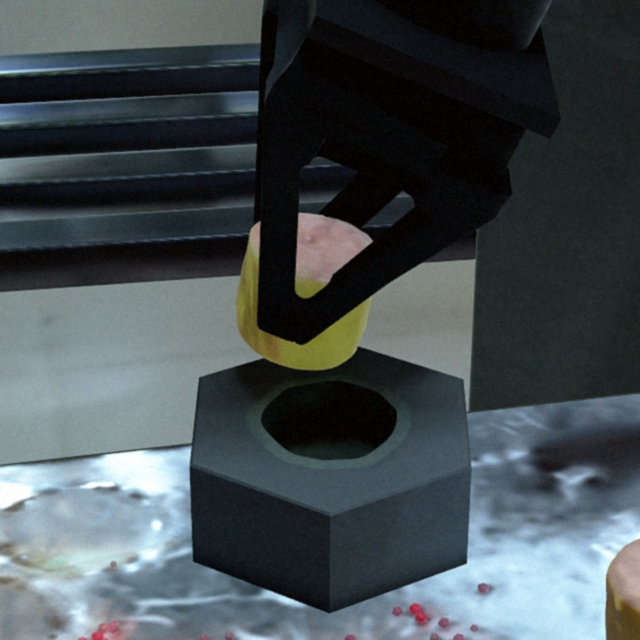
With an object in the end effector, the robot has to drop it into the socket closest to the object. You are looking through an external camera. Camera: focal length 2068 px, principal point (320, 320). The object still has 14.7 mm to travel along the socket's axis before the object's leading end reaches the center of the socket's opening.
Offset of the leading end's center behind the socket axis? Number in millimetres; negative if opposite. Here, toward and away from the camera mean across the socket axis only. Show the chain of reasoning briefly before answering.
Leading end at (297, 341), socket at (330, 419)
Gap along the axis ≈ 14.7 mm
Pushed straight in, it lands at (297, 384)
Its miss has a component of 35.6 px away from the viewer
Scale that way ≈ 1.94 px/mm
Offset = 35.6 / 1.94 = 18.4 mm
So: 18.4
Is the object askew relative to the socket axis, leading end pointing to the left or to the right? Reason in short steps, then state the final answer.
Leading end at (297, 341)
30 mm back along its center line: (315, 250)
If it were straight, that would be at (296, 249)
The difference has a component of 18.2 px to the right
At about 3.59 px/mm, that's 18.2 / 3.59 = 5.1 mm
Its upper end leans asin(5.1 / 30) = 10° that way, so its leading end points to the left
So: left
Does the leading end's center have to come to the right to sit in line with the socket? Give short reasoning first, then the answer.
Leading end at (297, 341), socket at (330, 419)
Gap along the axis ≈ 14.7 mm
Pushed straight in, it lands at (297, 384)
Its miss has a component of 33.6 px to the left
Scale that way ≈ 3.5 px/mm
Offset = 33.6 / 3.5 = 9.6 mm
So: yes
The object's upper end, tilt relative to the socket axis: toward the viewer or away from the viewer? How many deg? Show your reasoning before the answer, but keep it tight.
If it were straight, the object would be seen about 58° from end-on
It's seen about 59° from end-on
Its upper end leans 59 - 58 = 1° away from the viewer, so its leading end points toward the viewer
So: away, 1°
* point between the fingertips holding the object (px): (276, 304)
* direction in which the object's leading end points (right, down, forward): [-0.17, 0.85, 0.50]
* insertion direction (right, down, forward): [0.00, 0.85, 0.52]
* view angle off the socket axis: 56°
